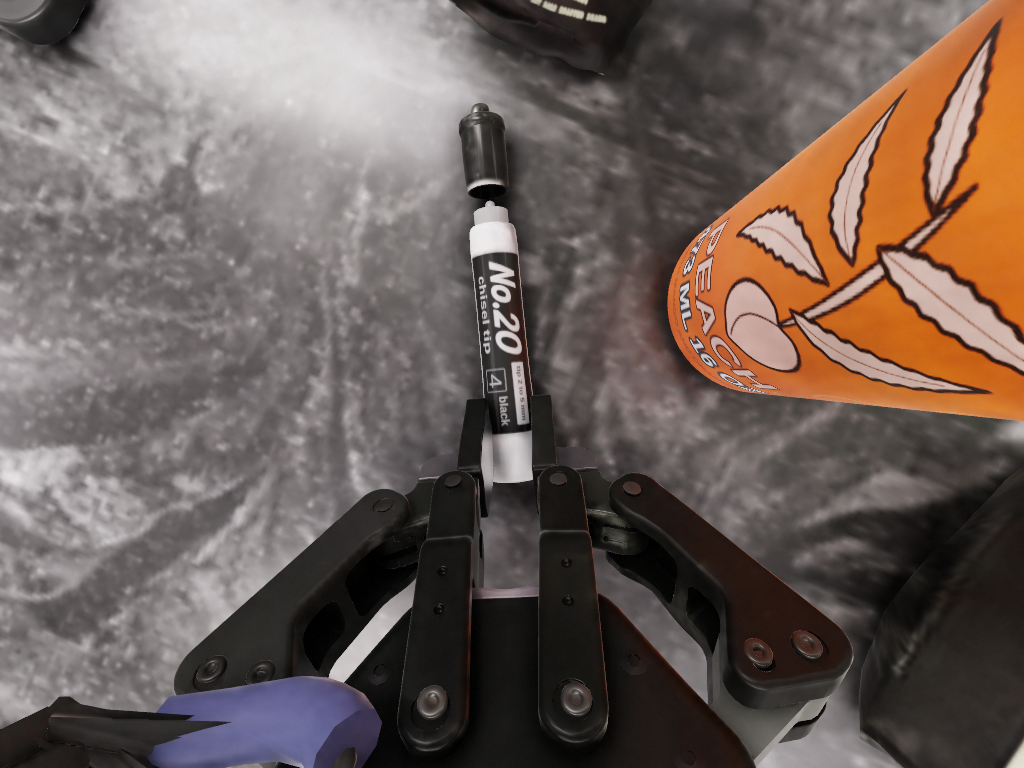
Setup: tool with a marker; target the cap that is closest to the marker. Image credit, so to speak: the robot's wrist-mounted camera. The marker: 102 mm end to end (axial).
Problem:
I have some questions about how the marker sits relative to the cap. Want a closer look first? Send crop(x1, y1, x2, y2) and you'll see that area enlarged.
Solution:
crop(420, 150, 580, 310)
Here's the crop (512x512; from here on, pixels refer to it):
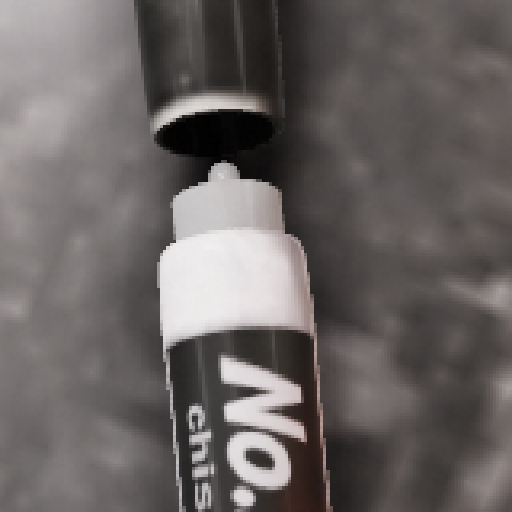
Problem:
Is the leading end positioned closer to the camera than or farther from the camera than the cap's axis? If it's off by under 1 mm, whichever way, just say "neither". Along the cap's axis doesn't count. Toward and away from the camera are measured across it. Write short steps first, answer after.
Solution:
Leading end at x=222, y=163, cap at x=217, y=134
Gap along the axis ≈ 4.0 mm
Pushed straight in, it lands at x=219, y=128
Its miss has a component of 5.9 px closer to the camera
Scale that way ≈ 3.29 px/mm
Offset = 5.9 / 3.29 = 1.8 mm
=> closer
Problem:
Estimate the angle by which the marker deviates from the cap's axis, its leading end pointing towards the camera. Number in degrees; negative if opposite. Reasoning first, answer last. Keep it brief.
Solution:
Leading end at x=222, y=163
30 mm back along its center line: x=247, y=423
If it were straight, that would be at x=248, y=424
The difference has a component of 1.1 px closer to the camera
At about 1.64 px/mm, that's 1.1 / 1.64 = 0.7 mm
Its rear end leans asin(0.7 / 30) = 1° that way, so its leading end points farther from the camera
=> -1
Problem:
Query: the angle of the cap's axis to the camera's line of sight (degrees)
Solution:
69
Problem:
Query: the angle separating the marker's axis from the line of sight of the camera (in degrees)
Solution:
69
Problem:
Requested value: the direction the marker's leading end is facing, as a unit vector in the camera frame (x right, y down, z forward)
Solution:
[-0.10, -1.00, 0.00]
